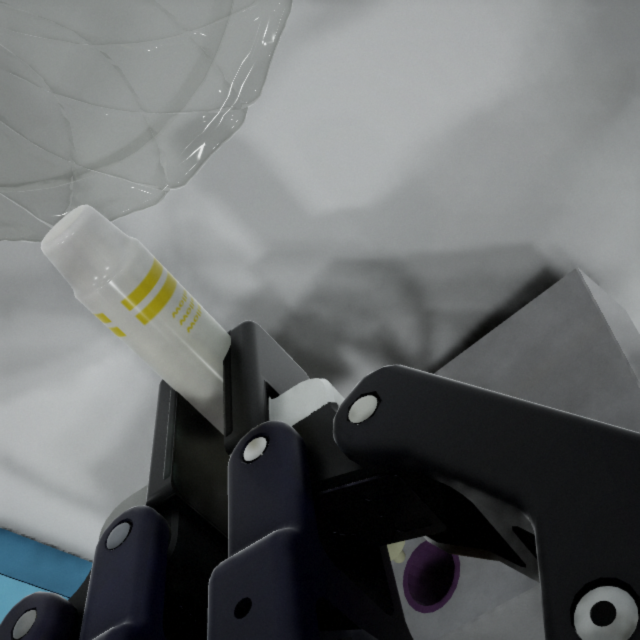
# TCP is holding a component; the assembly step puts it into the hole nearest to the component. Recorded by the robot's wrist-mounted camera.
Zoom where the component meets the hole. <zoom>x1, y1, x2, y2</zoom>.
<zoom>370, 500, 500, 630</zoom>
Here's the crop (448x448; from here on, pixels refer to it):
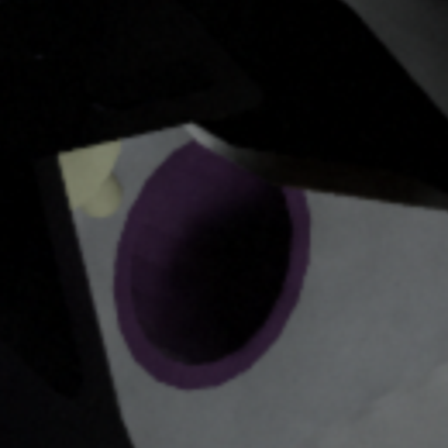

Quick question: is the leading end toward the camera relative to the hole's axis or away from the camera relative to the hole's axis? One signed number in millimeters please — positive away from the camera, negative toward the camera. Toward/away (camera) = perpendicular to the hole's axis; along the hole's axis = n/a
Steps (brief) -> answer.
Leading end at (111, 205), hole at (209, 256)
Gap along the axis ≈ 7.4 mm
Pushed straight in, it lands at (181, 238)
Its miss has a component of 32.1 px away from the camera
Scale that way ≈ 10.23 px/mm
Offset = 32.1 / 10.23 = 3.1 mm
=> 3.1

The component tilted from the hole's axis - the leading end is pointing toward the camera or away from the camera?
away

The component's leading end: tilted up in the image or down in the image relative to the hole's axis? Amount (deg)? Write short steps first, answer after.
Leading end at (111, 205)
10 mm back along its center line: (35, 130)
If it were straight, that would be at (11, 159)
The difference has a component of 35.8 px up in the image
At about 15.04 px/mm, that's 35.8 / 15.04 = 2.4 mm
Its rear end leans asin(2.4 / 10) = 14° that way, so its leading end points down in the image
=> 14° down

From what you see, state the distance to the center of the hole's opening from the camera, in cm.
19.6 cm

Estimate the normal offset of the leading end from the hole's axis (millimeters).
3.2
